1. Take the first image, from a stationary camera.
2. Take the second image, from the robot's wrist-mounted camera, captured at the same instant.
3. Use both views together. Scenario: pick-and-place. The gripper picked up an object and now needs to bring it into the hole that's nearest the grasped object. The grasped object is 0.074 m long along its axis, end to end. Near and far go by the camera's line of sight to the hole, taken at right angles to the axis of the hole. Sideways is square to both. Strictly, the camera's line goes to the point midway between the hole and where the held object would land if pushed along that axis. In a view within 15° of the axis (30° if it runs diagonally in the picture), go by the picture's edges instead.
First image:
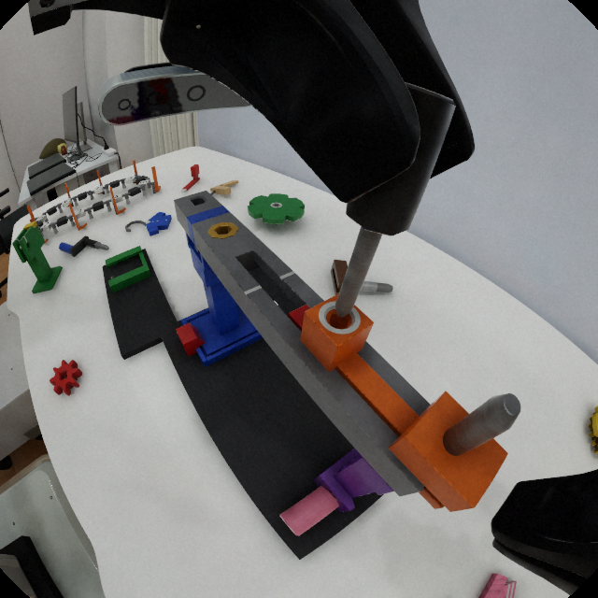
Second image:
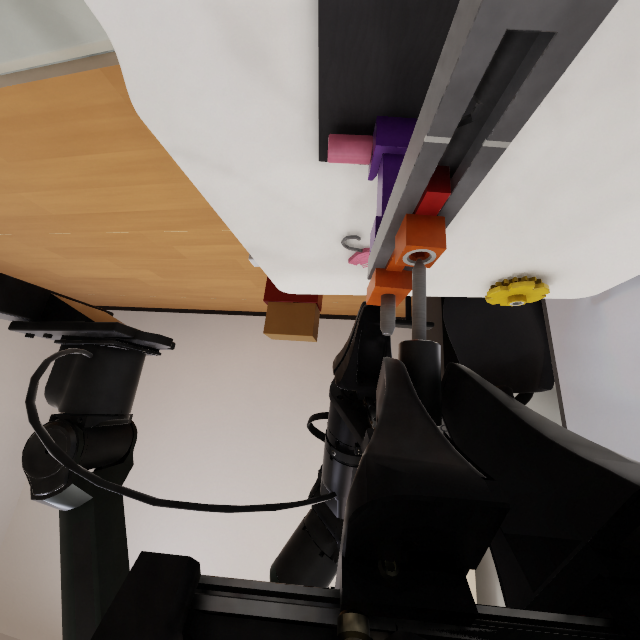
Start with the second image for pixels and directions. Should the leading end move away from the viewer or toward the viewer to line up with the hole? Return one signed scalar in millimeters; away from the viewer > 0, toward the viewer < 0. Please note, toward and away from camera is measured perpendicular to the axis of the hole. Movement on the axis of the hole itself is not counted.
-0.1

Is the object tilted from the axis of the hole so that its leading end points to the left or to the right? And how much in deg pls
right, 1°

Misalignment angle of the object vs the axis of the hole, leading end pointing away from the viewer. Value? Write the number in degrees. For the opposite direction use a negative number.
-4

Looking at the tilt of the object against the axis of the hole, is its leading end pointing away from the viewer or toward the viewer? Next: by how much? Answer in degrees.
toward, 4°

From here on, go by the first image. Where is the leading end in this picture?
[340, 315]

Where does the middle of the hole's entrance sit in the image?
[339, 316]

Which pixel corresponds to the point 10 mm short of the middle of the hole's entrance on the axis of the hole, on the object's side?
[345, 296]

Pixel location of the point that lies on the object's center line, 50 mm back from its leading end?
[387, 183]

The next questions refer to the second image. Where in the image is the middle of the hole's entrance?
[419, 257]

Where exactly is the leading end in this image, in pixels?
[419, 259]

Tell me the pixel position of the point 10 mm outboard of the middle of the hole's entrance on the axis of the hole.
[419, 276]

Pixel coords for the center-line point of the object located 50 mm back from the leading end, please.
[418, 365]

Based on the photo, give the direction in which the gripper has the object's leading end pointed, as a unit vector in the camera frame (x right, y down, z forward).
[0.09, -0.97, 0.22]

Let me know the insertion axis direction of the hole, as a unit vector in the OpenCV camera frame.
[0.09, -0.95, 0.29]

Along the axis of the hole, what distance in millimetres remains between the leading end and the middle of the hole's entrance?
0.7 mm

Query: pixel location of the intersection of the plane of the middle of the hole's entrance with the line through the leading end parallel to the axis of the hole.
[419, 257]

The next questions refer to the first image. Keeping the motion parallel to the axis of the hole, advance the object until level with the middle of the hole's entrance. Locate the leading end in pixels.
[339, 316]
